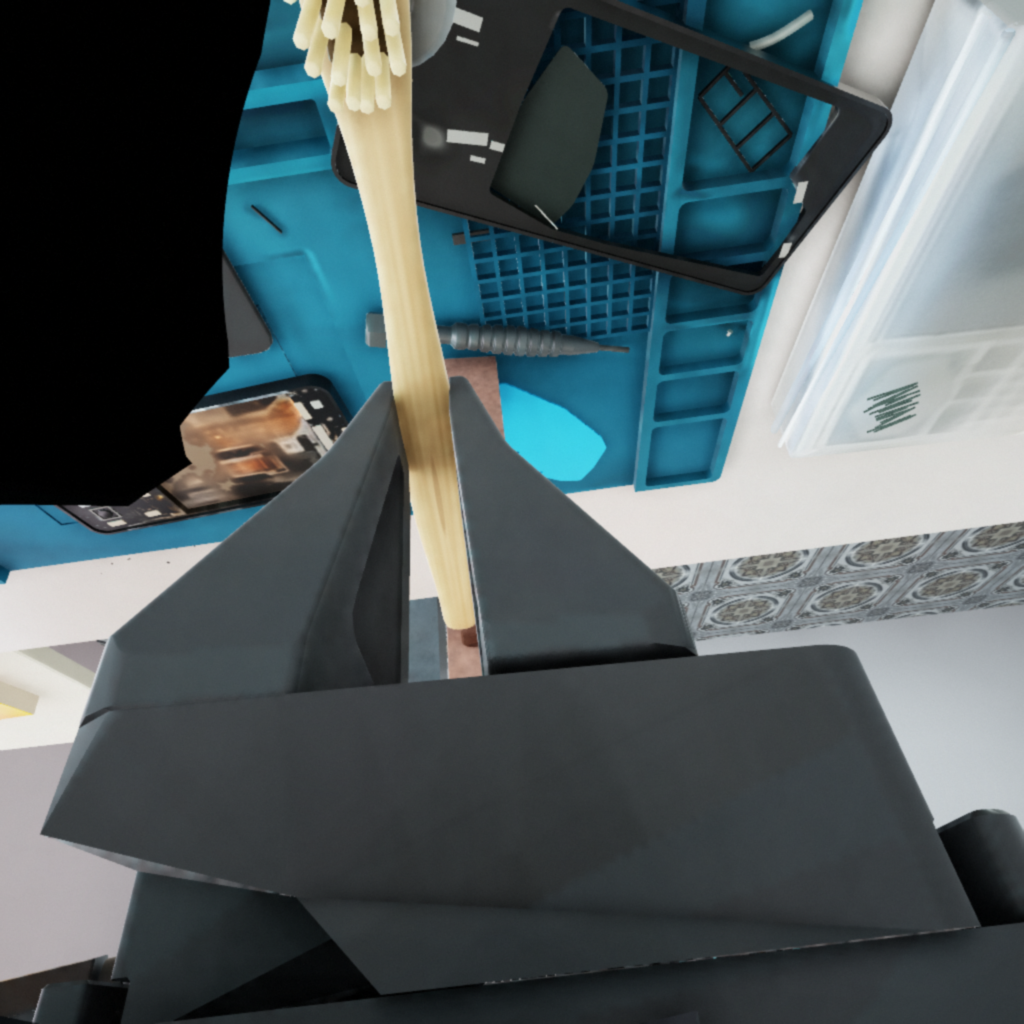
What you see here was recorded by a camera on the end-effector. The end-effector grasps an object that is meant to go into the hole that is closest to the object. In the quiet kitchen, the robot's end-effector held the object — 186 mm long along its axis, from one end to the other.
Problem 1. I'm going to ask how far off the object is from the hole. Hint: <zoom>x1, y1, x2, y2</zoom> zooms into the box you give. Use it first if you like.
<zoom>390, 540, 520, 670</zoom>
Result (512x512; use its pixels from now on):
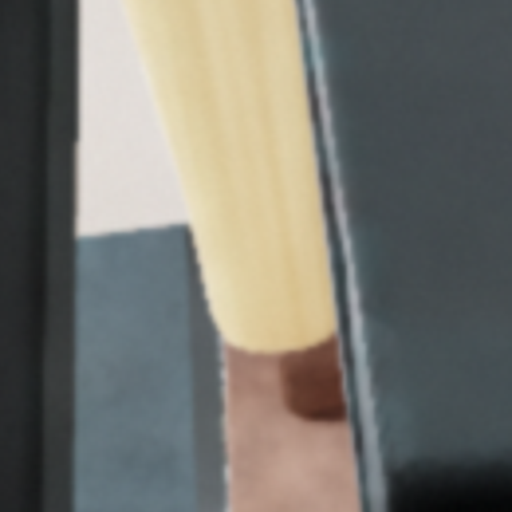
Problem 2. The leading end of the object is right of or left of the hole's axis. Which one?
Left
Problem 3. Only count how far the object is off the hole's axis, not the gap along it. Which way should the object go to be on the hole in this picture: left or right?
right
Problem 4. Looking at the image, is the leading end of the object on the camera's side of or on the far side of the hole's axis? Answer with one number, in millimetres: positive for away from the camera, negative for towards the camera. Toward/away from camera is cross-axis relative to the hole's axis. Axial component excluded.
1.1
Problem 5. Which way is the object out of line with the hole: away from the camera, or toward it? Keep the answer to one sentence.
It is out of line away from the camera.
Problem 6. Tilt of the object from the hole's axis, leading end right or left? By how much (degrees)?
Right, 1 degree
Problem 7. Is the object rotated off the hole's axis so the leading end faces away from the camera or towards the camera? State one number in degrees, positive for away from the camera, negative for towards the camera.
0
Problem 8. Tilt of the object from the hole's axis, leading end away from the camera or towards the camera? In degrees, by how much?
0 degrees
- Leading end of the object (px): (282, 338)
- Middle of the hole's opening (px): (361, 374)
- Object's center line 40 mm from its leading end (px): (242, 98)
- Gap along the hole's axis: 6.7 mm
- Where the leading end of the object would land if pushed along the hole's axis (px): (287, 370)
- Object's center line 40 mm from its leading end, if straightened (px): (250, 101)
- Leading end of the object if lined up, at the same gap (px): (358, 342)
